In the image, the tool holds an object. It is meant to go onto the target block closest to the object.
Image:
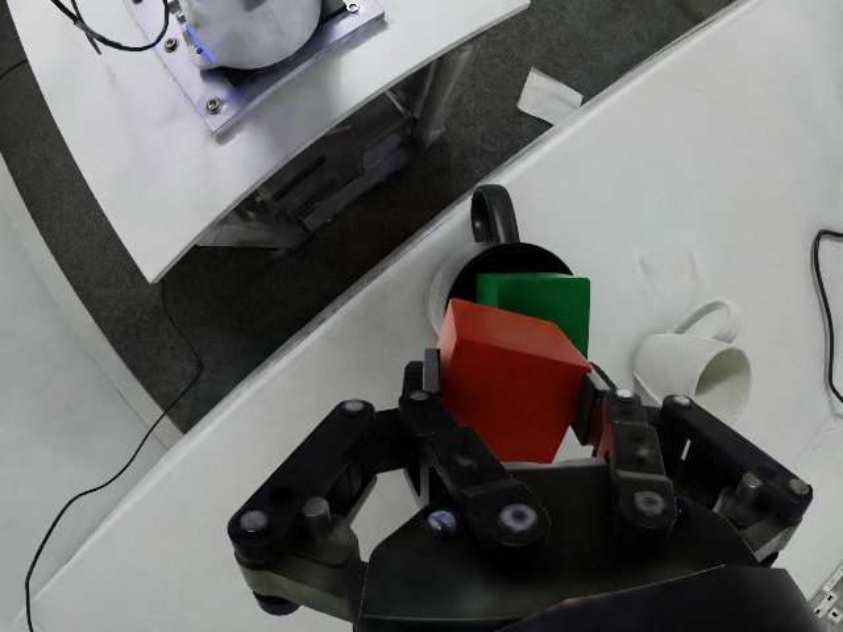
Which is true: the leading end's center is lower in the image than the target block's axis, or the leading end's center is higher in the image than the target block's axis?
Lower

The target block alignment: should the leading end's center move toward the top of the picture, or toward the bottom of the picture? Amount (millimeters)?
Up, 11 mm

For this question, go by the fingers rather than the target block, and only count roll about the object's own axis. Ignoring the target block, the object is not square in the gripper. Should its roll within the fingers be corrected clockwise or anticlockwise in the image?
Anticlockwise

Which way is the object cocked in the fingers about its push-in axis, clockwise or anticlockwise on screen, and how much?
clockwise, 13°

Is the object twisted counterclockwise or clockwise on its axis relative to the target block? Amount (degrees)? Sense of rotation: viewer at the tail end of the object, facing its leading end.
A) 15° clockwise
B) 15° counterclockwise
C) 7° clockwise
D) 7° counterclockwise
A

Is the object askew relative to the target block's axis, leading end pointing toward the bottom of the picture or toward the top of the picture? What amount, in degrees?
Up, 9°

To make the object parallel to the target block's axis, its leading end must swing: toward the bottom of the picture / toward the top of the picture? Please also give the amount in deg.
Down, 9°
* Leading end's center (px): (489, 359)
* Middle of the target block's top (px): (546, 328)
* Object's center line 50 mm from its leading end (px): (506, 417)
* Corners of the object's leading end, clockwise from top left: (450, 296), (555, 322), (521, 413), (423, 393)
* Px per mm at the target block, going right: 1.9
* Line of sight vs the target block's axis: 25°
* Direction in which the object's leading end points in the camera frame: [0.02, -0.31, 0.95]
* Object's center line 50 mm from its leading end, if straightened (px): (524, 396)
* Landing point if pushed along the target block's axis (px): (483, 353)
